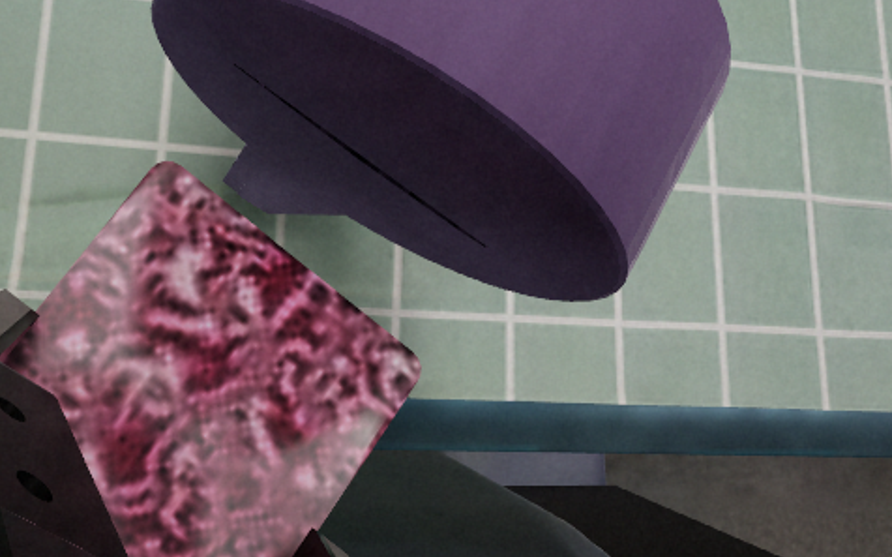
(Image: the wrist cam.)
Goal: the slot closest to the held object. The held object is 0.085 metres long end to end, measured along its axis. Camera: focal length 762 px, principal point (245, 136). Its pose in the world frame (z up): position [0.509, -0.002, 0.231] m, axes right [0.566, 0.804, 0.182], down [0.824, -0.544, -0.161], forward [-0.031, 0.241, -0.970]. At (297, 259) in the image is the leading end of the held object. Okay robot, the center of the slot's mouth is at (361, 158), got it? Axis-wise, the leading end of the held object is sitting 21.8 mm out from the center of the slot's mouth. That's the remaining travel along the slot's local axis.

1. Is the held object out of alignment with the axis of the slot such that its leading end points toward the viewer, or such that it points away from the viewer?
Toward
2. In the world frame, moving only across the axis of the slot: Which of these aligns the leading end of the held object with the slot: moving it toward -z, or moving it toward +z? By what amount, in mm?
4.6 mm -z
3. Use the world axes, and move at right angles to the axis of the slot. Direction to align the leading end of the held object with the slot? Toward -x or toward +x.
+x
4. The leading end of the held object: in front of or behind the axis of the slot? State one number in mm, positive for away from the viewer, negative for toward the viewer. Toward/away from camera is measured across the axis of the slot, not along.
-4.7
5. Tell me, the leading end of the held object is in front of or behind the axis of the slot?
In front
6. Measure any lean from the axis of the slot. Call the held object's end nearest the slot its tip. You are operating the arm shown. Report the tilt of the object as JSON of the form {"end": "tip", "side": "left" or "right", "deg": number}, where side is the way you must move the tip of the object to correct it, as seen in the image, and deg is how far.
{"end": "tip", "side": "left", "deg": 4.1}
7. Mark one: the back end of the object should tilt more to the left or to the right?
right
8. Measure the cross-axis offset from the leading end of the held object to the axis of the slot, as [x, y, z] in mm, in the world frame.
[0.8, 0.3, -4.6]
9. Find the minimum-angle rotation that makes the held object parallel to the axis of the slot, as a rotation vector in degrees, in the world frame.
[-4, -1, 3]
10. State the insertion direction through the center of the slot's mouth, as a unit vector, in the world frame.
[-0.35, 0.94, 0.00]
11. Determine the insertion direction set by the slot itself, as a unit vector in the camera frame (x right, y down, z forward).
[0.55, -0.80, 0.24]
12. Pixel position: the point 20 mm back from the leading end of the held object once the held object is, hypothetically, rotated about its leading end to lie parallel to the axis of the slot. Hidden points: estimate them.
(229, 365)
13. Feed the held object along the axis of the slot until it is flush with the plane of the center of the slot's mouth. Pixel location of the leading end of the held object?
(365, 151)
